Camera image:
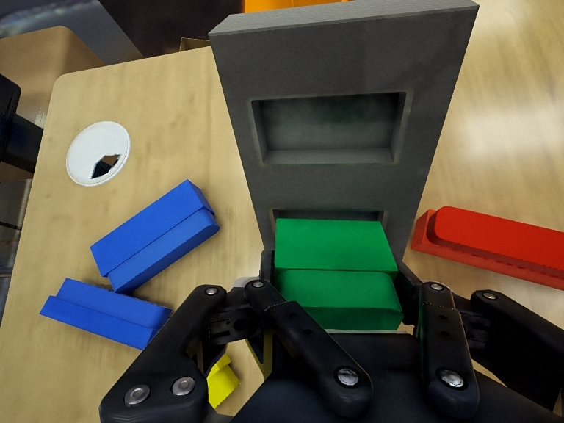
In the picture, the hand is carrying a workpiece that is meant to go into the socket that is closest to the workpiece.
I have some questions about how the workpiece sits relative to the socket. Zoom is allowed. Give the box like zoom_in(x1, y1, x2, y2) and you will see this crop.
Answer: zoom_in(240, 140, 440, 340)
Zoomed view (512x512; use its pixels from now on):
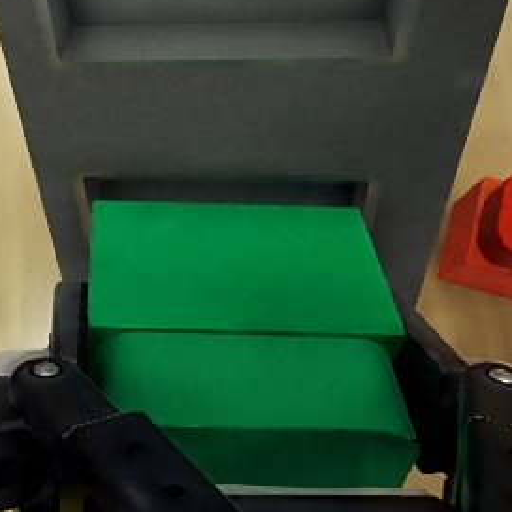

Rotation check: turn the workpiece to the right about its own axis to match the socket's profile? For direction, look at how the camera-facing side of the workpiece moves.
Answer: No

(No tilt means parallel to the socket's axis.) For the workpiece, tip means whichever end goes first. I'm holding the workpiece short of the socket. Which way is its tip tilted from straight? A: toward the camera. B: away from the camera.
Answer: B

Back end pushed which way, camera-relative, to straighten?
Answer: Away from the camera.

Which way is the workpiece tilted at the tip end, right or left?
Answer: Left

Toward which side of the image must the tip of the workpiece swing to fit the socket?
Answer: Right

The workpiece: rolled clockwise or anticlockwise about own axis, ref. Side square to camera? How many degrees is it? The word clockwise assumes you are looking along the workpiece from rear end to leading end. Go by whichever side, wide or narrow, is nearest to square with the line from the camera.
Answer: 13° clockwise
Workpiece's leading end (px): (218, 250)
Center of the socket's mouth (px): (221, 228)
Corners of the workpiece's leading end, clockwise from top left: (93, 199), (360, 207), (331, 296), (91, 289)
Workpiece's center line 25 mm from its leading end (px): (230, 329)
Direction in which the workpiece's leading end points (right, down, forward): [0.02, -0.63, 0.77]
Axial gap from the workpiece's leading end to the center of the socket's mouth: 7.1 mm
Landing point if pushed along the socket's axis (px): (219, 229)
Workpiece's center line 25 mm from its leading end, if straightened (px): (214, 336)
